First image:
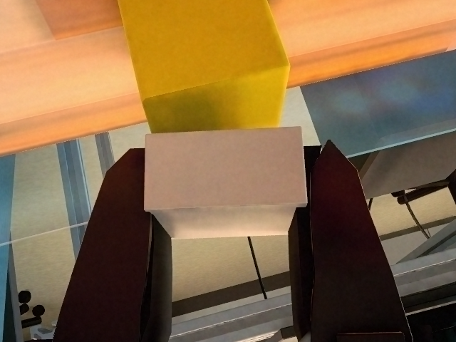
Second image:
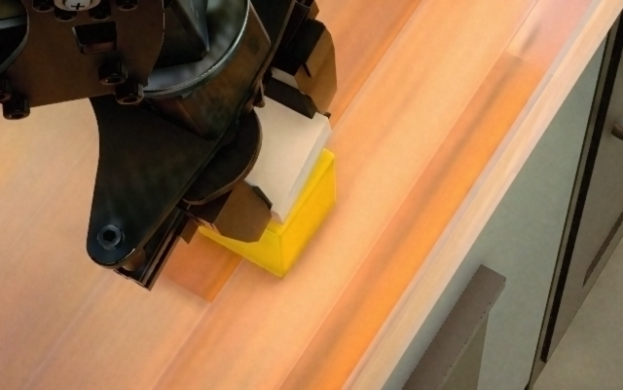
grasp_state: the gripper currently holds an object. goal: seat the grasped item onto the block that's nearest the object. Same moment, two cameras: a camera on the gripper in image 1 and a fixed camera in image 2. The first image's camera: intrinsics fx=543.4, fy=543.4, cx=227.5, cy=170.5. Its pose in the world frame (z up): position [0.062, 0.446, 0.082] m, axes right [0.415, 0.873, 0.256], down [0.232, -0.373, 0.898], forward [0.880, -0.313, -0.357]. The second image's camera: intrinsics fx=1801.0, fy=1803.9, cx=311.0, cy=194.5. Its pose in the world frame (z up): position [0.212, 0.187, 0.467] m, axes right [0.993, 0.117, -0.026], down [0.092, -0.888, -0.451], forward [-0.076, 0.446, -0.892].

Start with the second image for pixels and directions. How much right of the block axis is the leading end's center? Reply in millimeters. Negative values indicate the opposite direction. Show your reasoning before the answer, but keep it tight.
Leading end at (260, 155), block at (262, 169)
Gap along the axis ≈ 8.6 mm
Pushed straight on, it lands at (262, 170)
Its miss has a component of 0.6 px left
Scale that way ≈ 3.65 px/mm
Offset = 0.6 / 3.65 = 0.2 mm
Answer: -0.2
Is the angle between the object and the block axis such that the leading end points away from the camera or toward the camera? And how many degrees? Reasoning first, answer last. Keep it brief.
If it were straight, the object would be seen about 28° from end-on
It's seen about 16° from end-on
Its rear end leans 28 - 16 = 12° toward the camera, so its leading end points away from the camera
Answer: 12 degrees away
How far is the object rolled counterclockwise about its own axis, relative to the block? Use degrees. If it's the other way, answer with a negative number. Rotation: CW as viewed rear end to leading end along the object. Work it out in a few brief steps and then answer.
Across its leading end, its midline runs from (236, 202) to (285, 109)
Matched to the block, that would run from (232, 201) to (288, 111)
So it's rolled about 4° counterclockwise
Answer: +4
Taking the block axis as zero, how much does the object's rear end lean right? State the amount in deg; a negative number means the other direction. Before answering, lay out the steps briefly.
Leading end at (260, 155)
10 mm back along its center line: (256, 146)
If it were straight, that would be at (258, 138)
The difference has a component of 3.2 px left
At about 3.78 px/mm, that's 3.2 / 3.78 = 0.8 mm
Its rear end leans asin(0.8 / 10) = 5° that way, so its leading end points right
Answer: -5
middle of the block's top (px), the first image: (219, 119)
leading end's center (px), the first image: (227, 155)
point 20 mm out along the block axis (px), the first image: (244, 205)
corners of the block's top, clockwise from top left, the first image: (140, 101), (293, 65), (280, 133), (159, 162)
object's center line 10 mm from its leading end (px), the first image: (229, 202)
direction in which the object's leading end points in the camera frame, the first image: [-0.03, -0.95, 0.30]
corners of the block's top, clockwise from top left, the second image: (246, 104), (337, 153), (279, 236), (187, 186)
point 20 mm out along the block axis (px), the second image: (258, 134)
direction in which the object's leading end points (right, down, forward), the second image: [0.08, 0.23, 0.97]
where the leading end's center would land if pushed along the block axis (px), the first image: (217, 119)
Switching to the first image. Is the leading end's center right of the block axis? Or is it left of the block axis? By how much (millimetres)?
0.4 mm left
